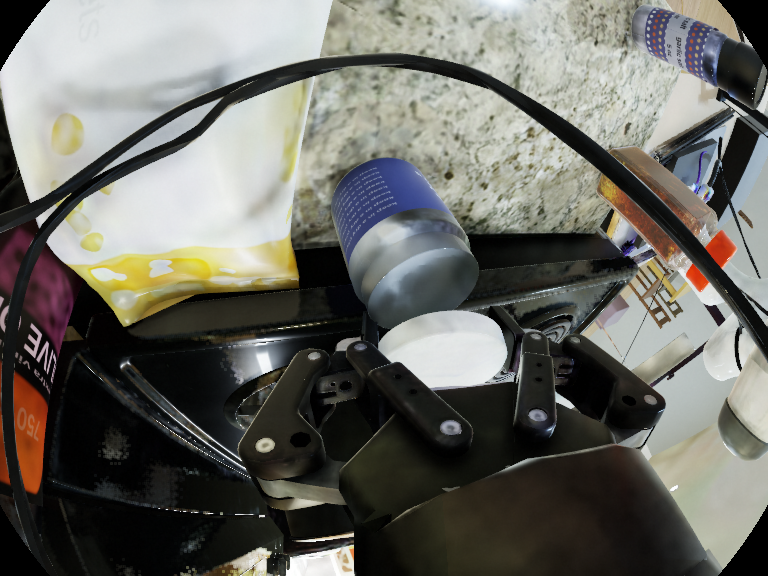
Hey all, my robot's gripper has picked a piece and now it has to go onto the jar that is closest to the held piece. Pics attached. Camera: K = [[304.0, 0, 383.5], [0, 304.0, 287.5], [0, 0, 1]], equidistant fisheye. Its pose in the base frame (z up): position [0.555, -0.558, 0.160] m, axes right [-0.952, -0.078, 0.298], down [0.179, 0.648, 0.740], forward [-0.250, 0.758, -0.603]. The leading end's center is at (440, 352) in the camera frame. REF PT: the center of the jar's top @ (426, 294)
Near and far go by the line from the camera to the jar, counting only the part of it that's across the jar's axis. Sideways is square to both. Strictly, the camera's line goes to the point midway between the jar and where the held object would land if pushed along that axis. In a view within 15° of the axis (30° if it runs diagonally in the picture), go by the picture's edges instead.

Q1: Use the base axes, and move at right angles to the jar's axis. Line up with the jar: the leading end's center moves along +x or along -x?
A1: +x

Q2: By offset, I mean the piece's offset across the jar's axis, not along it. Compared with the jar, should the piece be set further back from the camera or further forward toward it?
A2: Further forward

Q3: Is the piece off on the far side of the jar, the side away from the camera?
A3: Yes

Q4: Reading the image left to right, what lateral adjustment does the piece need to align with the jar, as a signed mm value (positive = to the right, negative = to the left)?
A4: +6 mm

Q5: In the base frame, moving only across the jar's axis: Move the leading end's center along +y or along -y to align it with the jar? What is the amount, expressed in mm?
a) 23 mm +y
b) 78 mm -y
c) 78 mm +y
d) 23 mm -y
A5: d

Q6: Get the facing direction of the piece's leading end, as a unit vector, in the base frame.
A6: [-0.26, 0.08, -0.96]

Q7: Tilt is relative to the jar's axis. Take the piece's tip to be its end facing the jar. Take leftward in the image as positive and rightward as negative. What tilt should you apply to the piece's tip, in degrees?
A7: 11.8°

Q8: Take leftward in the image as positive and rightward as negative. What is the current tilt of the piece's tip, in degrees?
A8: -11.8°

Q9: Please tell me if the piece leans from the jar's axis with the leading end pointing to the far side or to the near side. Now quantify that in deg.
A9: Far side, 10.6 deg

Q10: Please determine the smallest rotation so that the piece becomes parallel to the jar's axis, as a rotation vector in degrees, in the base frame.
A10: [-4, -15, 0]
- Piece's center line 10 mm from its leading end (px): (443, 369)
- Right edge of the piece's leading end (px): (502, 333)
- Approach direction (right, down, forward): [-0.30, -0.74, 0.60]
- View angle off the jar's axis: 57.4 deg
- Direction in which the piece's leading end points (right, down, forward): [-0.04, -0.71, 0.70]
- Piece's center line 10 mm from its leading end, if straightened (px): (447, 369)
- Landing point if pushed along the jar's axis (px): (425, 320)
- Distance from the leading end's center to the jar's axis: 23 mm
